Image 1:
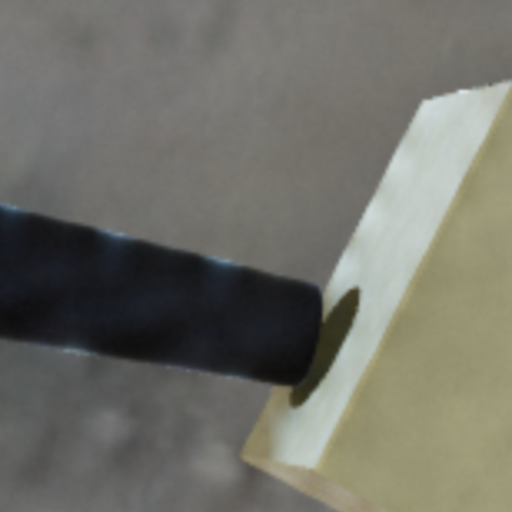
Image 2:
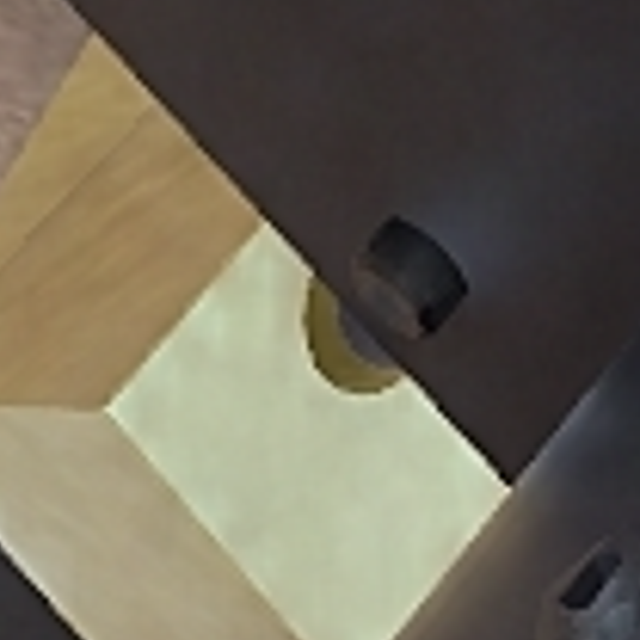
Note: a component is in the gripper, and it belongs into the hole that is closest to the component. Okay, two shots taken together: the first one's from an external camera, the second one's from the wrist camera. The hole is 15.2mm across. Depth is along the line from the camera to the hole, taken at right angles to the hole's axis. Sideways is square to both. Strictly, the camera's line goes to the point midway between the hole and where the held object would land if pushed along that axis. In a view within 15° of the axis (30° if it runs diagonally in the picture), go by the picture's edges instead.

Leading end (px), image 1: x=310, y=336
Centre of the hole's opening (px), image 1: x=325, y=347
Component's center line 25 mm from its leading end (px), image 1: x=89, y=291
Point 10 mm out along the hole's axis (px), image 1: x=246, y=304
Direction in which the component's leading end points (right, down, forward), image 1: [0.96, 0.18, 0.21]
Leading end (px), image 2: x=393, y=301
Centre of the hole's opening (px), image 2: x=377, y=302
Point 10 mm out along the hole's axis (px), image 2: x=446, y=302
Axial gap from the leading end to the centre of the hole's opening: 1.9 mm
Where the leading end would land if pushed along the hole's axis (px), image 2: x=381, y=301
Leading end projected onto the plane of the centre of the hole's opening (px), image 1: x=325, y=345
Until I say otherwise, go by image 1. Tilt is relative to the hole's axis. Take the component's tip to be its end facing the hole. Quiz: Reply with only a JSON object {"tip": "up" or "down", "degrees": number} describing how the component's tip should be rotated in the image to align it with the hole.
{"tip": "down", "degrees": 17}
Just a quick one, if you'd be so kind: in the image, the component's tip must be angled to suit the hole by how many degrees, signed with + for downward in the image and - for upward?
+17°
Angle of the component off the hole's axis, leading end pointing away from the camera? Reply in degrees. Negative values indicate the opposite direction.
-1
